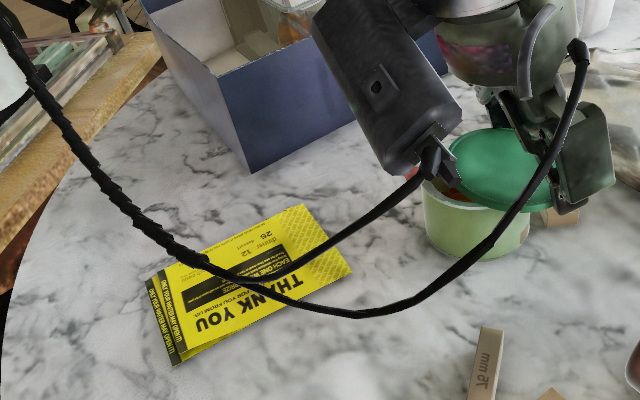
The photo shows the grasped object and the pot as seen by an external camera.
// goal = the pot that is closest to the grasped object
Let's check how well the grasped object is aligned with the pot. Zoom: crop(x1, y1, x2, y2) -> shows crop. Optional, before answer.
crop(350, 40, 640, 330)
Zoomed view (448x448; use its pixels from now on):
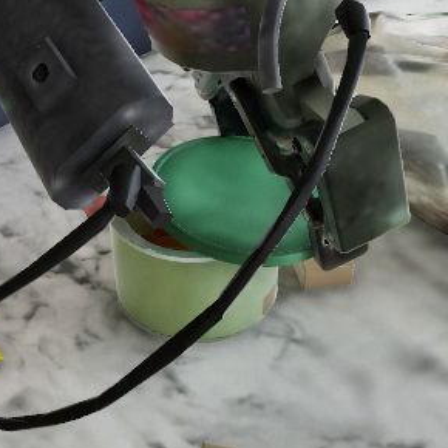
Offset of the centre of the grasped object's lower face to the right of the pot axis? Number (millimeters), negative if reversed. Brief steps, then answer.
Lower end at x=241, y=200, pot at x=193, y=198
Gap along the axis ≈ 9.5 mm
Pushed straight on, it lands at x=240, y=215
Its miss has a component of 47.4 px right
Scale that way ≈ 2.14 px/mm
Offset = 47.4 / 2.14 = 22.1 mm
Final answer: 22.1
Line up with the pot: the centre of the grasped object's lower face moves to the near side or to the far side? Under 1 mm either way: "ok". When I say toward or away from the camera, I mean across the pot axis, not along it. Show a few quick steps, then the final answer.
Lower end at x=241, y=200, pot at x=193, y=198
Gap along the axis ≈ 9.5 mm
Pushed straight on, it lands at x=240, y=215
Its miss has a component of 17.3 px to the near side
Scale that way ≈ 1.34 px/mm
Offset = 17.3 / 1.34 = 12.9 mm
Final answer: far side
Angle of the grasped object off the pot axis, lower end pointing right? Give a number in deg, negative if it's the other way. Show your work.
Lower end at x=241, y=200
10 mm back along its center line: x=246, y=184
If it were straight, that would be at x=242, y=184
The difference has a component of 4.1 px right
At about 2.28 px/mm, that's 4.1 / 2.28 = 1.8 mm
Its upper end leans asin(1.8 / 10) = 10° that way, so its lower end points left
Final answer: -10
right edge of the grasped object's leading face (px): x=341, y=214
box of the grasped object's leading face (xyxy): [147, 144, 340, 267]
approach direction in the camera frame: [0.20, 0.72, 0.66]
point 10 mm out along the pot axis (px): x=193, y=183
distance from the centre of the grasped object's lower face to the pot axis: 25.7 mm
